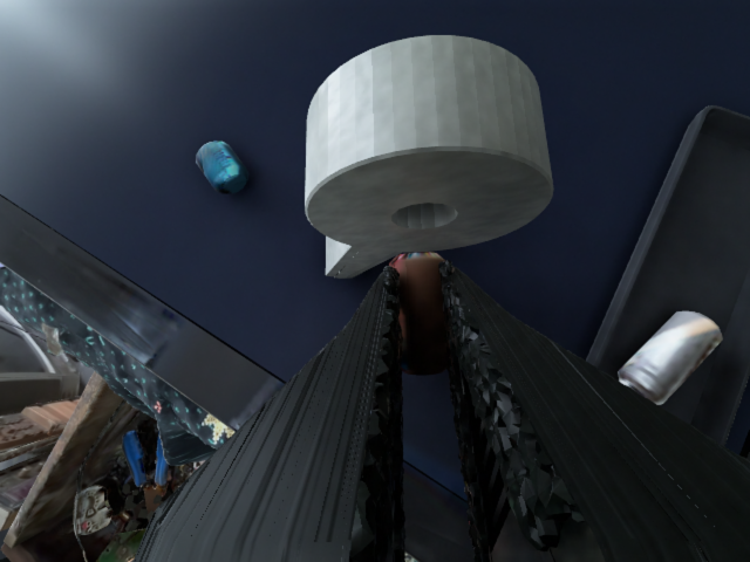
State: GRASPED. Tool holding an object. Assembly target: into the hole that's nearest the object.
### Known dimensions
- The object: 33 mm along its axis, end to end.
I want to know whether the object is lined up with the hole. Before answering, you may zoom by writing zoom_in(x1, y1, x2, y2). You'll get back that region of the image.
zoom_in(250, 160, 540, 450)
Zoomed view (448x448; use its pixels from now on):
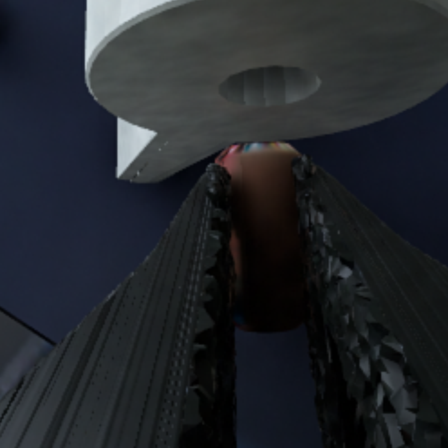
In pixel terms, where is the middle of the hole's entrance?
(269, 87)
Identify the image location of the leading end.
(257, 145)
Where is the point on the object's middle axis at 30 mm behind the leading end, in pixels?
(266, 309)
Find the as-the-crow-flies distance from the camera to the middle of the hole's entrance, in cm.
9.9 cm
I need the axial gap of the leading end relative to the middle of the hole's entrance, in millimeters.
8 mm
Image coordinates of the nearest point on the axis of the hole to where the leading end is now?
(271, 129)
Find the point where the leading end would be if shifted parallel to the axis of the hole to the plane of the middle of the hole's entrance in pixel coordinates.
(255, 107)
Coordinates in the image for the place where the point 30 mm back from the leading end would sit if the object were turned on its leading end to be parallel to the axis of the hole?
(266, 312)
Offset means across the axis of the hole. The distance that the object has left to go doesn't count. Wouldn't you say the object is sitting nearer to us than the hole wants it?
No
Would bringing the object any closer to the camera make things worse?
No
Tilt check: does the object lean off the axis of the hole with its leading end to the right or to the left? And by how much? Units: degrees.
0 degrees
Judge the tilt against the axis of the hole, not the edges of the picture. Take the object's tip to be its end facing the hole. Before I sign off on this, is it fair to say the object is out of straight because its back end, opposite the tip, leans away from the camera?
Yes
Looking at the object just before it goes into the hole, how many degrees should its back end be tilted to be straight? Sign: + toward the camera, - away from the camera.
+11°
